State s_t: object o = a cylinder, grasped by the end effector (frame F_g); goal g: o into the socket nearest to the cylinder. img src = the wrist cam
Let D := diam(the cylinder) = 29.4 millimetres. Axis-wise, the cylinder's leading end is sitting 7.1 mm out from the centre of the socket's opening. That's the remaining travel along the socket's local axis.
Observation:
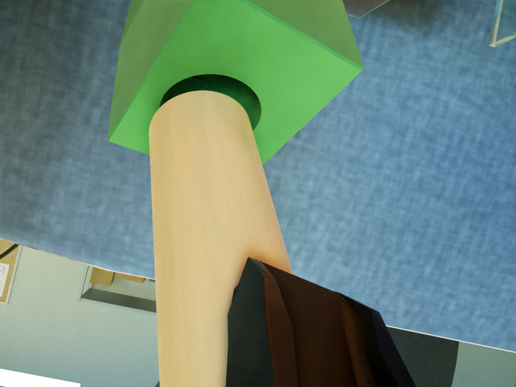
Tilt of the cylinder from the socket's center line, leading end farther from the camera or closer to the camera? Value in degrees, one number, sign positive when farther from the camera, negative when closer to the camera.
8
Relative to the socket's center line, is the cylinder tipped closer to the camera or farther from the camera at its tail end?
closer
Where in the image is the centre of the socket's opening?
[211, 113]
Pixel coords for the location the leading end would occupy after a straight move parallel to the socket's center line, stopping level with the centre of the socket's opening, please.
[200, 115]
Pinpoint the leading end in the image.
[200, 133]
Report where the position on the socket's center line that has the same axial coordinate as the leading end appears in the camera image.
[211, 131]
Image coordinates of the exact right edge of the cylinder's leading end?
[250, 129]
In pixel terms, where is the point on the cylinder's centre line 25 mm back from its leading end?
[210, 195]
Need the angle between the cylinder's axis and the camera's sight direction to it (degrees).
39
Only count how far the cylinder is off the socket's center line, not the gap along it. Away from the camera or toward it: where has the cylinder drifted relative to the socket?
Away from it
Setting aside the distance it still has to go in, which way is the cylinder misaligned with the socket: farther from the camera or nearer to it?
Farther
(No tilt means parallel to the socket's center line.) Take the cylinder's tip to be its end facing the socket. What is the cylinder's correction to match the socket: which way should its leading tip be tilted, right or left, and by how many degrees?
Right, 5 degrees
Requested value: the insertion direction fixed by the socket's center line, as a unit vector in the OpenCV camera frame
[-0.08, -0.82, 0.57]
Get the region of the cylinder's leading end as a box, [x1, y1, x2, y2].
[149, 90, 250, 169]
